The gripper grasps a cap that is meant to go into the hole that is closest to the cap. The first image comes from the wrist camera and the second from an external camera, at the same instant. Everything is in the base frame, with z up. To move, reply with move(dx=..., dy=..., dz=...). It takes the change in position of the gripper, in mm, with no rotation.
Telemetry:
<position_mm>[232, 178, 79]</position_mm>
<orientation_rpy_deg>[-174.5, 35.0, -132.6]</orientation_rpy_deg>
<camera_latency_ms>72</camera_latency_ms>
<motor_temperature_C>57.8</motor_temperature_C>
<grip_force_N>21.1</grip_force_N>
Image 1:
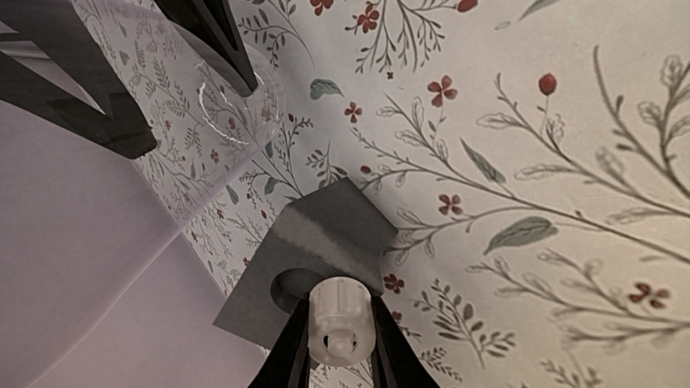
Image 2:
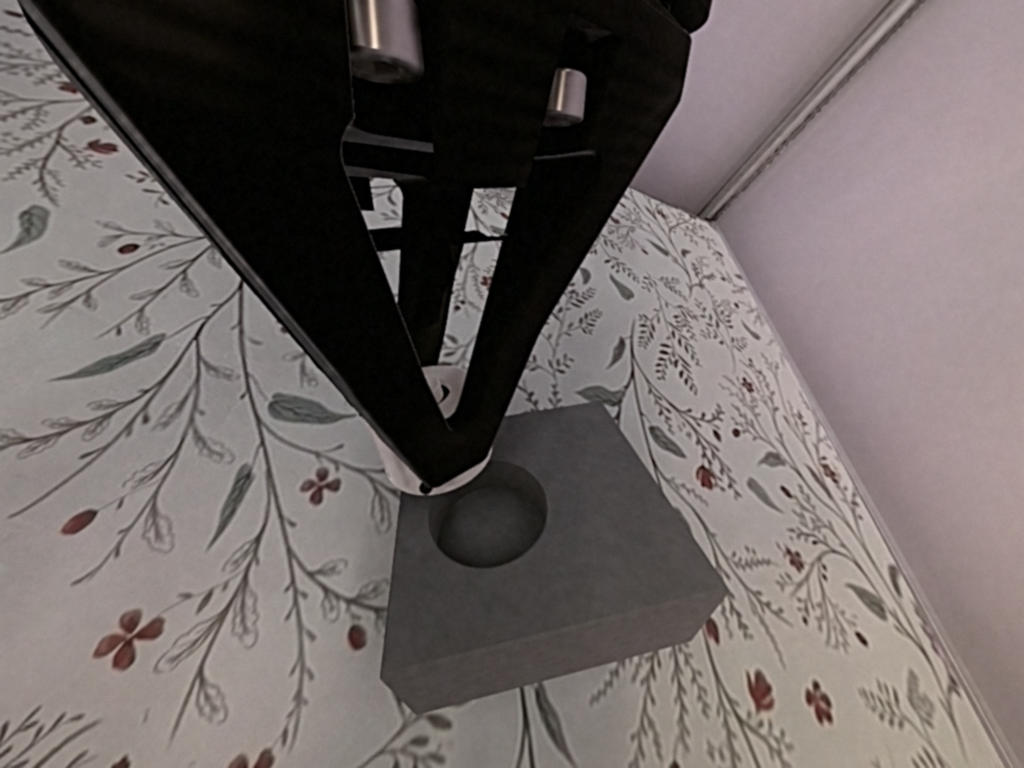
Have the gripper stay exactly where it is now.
move(dx=0, dy=0, dz=0)
